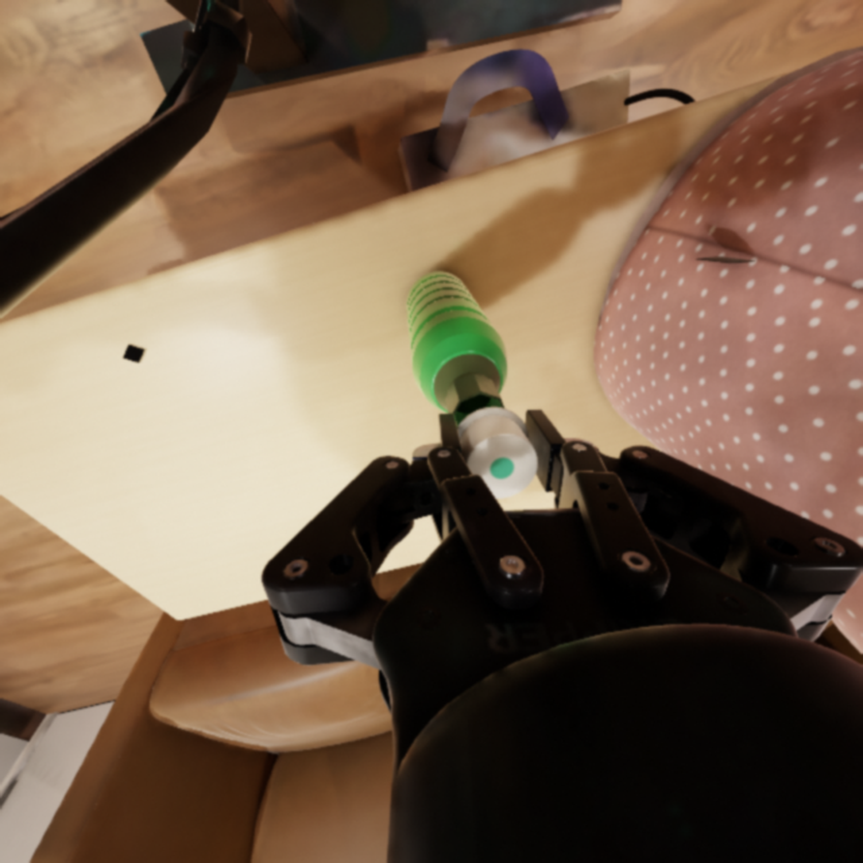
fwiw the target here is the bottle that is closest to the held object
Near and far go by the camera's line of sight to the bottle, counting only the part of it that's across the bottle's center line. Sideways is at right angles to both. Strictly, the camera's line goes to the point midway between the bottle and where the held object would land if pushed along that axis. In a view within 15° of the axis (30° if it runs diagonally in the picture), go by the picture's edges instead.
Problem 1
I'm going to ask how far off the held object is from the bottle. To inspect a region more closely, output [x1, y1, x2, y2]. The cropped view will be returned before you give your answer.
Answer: [420, 370, 570, 520]
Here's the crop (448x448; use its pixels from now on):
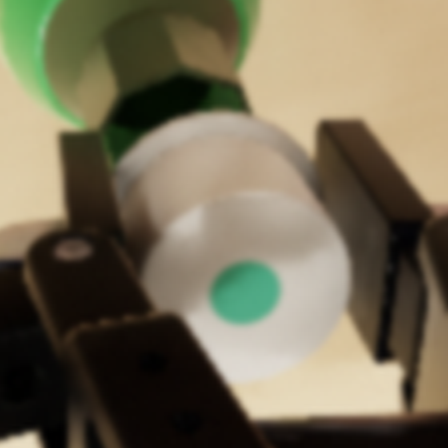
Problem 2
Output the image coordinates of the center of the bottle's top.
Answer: [175, 142]
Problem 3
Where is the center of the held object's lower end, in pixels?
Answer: [209, 218]
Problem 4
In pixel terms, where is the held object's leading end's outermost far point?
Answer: [244, 309]
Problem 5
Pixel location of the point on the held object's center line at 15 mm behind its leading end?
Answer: [231, 263]
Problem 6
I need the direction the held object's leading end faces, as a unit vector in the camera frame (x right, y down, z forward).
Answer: [-0.07, -0.41, 0.91]
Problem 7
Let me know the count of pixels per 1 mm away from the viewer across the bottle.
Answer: 4.8
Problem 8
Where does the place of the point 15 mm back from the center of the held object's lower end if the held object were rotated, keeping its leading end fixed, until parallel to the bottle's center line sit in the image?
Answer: [232, 279]
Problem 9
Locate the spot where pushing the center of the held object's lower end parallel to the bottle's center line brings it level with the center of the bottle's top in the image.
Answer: [183, 151]
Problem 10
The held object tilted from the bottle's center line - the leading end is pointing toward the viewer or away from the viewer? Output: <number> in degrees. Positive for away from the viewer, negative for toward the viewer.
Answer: 11
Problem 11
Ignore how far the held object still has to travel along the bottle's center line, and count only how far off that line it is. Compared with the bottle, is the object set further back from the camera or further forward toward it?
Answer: Further back
